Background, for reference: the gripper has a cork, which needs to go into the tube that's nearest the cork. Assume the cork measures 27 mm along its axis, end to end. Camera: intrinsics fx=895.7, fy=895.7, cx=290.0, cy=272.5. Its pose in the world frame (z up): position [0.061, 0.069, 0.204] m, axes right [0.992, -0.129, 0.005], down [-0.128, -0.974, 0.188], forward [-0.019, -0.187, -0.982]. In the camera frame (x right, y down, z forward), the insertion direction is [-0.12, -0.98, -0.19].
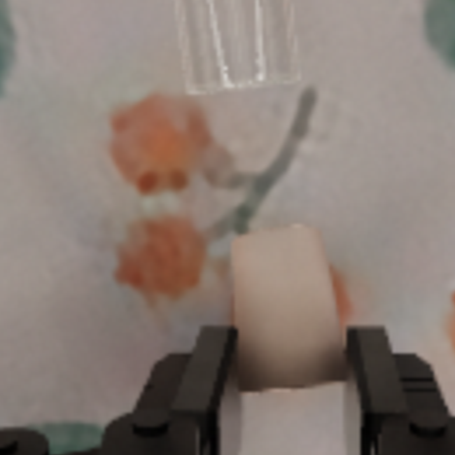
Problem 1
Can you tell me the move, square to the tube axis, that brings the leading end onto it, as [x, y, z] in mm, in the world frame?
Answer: [-2.5, 0.0, 0.4]

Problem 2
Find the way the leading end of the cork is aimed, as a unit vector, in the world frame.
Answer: [0.00, 0.95, -0.32]

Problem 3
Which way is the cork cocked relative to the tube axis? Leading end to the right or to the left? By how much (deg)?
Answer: 0°

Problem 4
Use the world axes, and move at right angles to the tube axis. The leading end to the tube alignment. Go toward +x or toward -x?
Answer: -x

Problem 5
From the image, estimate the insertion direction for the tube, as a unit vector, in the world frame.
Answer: [0.01, 1.00, 0.00]

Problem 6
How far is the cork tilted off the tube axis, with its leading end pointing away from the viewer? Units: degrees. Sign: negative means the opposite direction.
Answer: 19

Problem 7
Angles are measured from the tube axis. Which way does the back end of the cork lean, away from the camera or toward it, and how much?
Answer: Toward the camera, 19 degrees.
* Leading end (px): [276, 235]
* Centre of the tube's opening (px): [243, 87]
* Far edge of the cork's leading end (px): [277, 243]
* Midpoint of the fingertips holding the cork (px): [293, 393]
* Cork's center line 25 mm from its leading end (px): [293, 377]
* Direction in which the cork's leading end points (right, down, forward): [-0.12, -0.98, 0.14]
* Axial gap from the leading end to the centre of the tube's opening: 25.8 mm
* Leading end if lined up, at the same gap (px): [262, 237]
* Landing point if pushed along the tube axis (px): [258, 86]
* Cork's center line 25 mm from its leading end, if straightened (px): [292, 370]
